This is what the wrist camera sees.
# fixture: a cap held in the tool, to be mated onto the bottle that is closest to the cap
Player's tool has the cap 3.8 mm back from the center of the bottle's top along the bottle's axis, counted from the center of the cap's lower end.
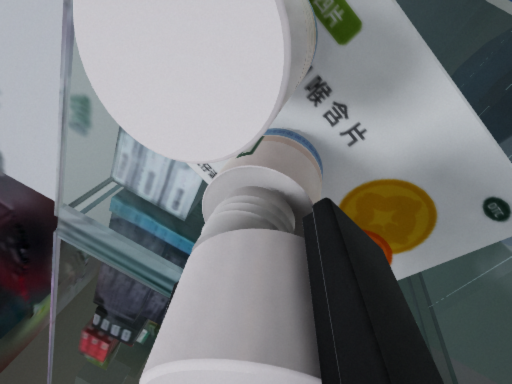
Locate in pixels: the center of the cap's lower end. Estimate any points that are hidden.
(264, 285)
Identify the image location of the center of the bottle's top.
(235, 270)
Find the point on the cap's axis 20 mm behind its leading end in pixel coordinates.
(254, 375)
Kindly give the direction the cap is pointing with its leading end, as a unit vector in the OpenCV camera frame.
[0.12, -0.60, 0.79]
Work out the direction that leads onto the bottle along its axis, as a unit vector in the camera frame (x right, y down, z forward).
[0.25, -0.50, 0.83]
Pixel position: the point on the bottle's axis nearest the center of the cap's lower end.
(230, 281)
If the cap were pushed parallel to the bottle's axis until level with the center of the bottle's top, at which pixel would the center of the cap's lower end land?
(267, 274)
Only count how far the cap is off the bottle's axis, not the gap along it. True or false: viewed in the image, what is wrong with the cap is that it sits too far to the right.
True
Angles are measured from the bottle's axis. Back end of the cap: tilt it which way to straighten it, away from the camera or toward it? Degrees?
Toward the camera, 4°
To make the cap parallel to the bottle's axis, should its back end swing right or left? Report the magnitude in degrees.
Left, 9 degrees
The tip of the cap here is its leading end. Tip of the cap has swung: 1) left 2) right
1
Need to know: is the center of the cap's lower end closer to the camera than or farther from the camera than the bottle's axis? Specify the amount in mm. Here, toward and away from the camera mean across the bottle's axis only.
Closer, 2.9 mm
